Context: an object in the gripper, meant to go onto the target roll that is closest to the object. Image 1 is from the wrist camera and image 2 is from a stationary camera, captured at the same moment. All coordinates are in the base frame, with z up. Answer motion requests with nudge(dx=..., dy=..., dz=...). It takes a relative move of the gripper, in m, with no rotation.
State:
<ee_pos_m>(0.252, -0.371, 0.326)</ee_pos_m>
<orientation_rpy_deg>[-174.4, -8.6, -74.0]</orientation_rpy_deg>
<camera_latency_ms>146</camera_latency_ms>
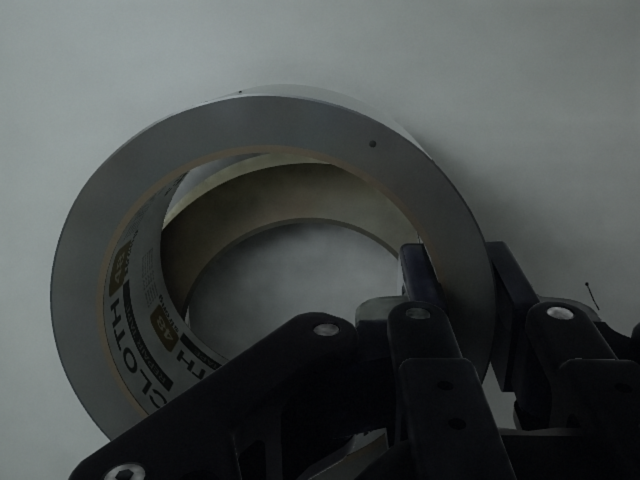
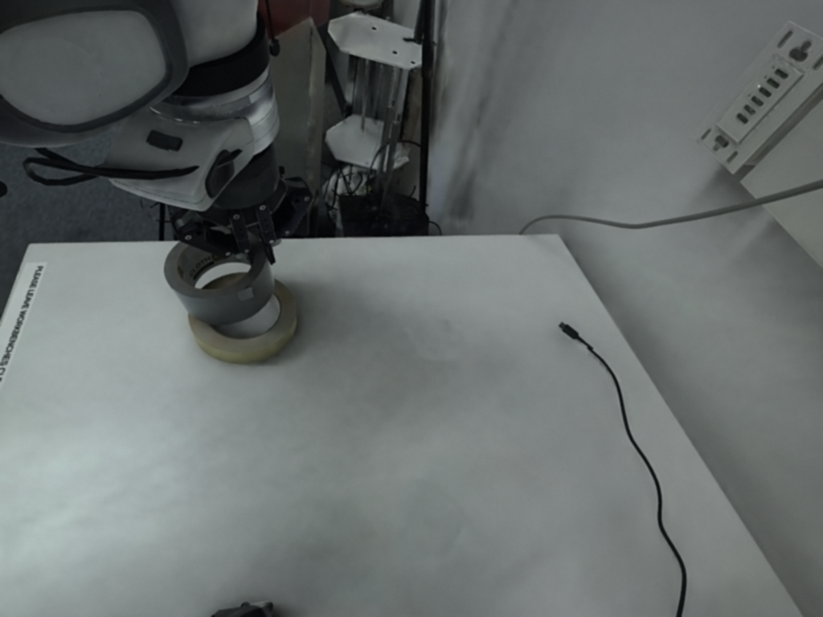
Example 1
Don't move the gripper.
nudge(dx=0.000, dy=0.000, dz=0.000)

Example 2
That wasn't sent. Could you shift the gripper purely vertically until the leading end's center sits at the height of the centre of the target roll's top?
nudge(dx=0.000, dy=0.000, dz=-0.008)
